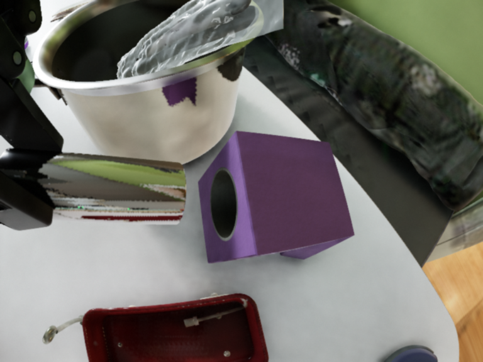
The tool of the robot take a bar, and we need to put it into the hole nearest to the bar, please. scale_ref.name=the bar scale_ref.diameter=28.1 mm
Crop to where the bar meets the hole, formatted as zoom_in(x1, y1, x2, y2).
zoom_in(0, 70, 290, 360)
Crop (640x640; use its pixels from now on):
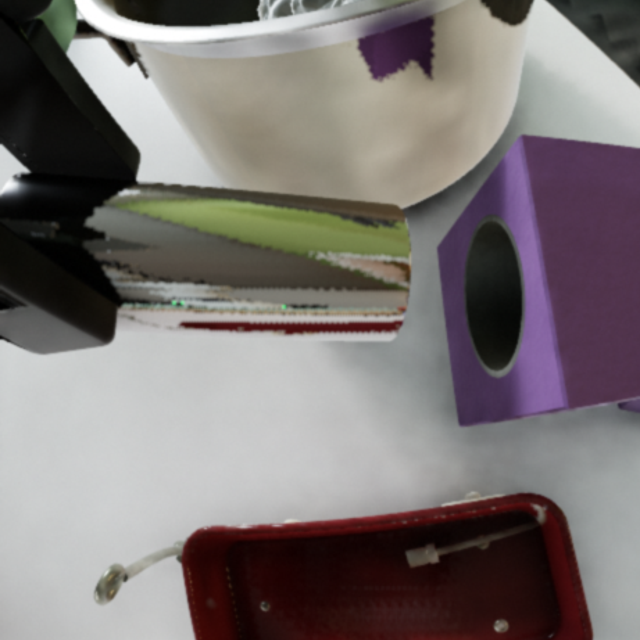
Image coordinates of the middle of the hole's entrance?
(490, 296)
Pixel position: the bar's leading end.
(390, 272)
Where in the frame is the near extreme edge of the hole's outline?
(522, 297)
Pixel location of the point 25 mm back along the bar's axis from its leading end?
(268, 265)
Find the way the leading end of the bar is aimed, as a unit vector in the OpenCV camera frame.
[0.85, 0.07, 0.53]
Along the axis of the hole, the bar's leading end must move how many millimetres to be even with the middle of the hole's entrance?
20.9 mm
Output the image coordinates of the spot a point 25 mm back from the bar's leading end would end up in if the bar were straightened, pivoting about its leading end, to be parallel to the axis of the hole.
(268, 273)
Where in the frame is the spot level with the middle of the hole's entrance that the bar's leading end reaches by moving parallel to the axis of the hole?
(484, 271)
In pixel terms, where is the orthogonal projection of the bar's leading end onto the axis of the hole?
(393, 299)
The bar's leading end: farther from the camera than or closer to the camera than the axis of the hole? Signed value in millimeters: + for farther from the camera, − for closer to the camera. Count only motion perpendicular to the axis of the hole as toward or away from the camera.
2.9
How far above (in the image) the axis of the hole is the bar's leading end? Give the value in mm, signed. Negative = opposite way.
5.4
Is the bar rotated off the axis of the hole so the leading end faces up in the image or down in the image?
Down
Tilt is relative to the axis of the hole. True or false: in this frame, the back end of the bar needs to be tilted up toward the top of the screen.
False
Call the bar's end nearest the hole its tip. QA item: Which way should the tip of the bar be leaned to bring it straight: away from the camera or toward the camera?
The tip should be leaned 5.8° toward the camera.
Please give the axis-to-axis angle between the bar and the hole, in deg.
6.7
